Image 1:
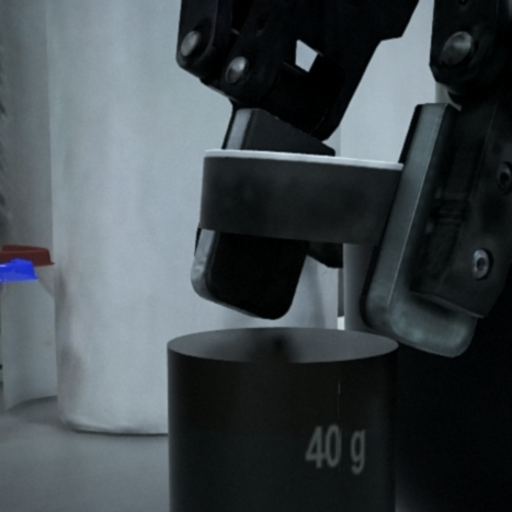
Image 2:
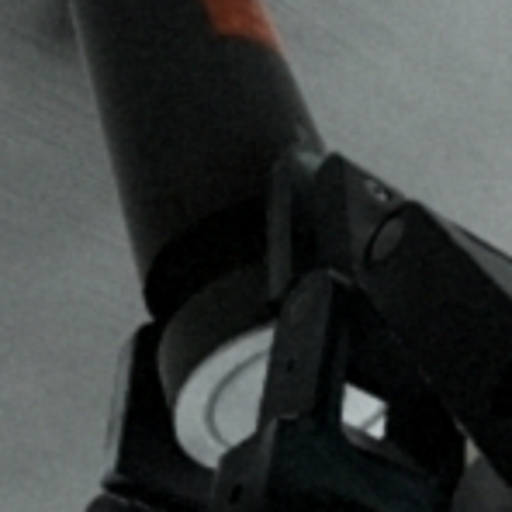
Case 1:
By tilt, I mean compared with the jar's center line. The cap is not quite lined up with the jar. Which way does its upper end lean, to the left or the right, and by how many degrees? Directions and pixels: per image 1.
To the right, 4°
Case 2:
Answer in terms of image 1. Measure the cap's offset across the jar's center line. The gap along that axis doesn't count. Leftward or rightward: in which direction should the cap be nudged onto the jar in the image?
Leftward
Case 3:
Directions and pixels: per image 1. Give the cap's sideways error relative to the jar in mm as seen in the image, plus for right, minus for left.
+6 mm
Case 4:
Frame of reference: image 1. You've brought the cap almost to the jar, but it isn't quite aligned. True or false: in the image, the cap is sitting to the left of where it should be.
False
